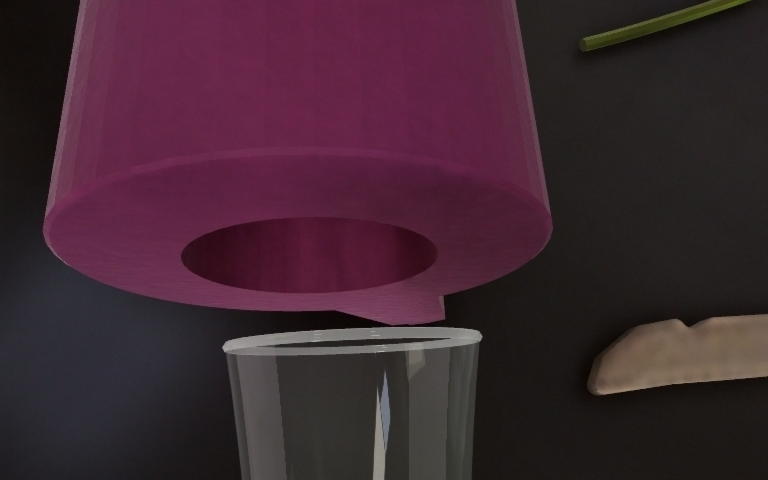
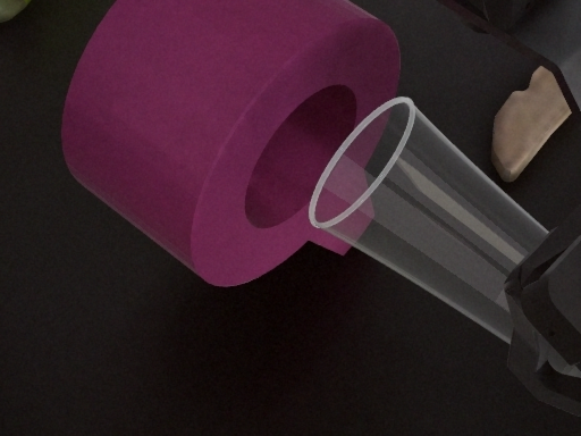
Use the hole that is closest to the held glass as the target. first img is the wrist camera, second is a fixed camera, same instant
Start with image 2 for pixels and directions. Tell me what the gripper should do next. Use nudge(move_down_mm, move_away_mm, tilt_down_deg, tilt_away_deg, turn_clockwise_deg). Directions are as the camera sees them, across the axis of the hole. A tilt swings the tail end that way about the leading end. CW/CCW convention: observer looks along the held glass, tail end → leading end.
nudge(9.0, -0.1, -3, -4, 0)
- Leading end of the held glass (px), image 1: x=354, y=339
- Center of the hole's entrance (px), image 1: x=313, y=263
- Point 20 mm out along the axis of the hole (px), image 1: x=314, y=361
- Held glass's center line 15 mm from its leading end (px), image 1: x=356, y=422
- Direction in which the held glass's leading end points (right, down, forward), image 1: [-0.05, -0.97, 0.24]
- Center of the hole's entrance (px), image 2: x=302, y=157
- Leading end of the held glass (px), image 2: x=361, y=162
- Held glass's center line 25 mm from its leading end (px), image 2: x=425, y=210
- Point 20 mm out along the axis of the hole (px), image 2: x=352, y=192
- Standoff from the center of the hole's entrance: 16.7 mm
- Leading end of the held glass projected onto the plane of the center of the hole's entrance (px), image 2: x=319, y=133
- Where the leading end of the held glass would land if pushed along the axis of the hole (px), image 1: x=351, y=255
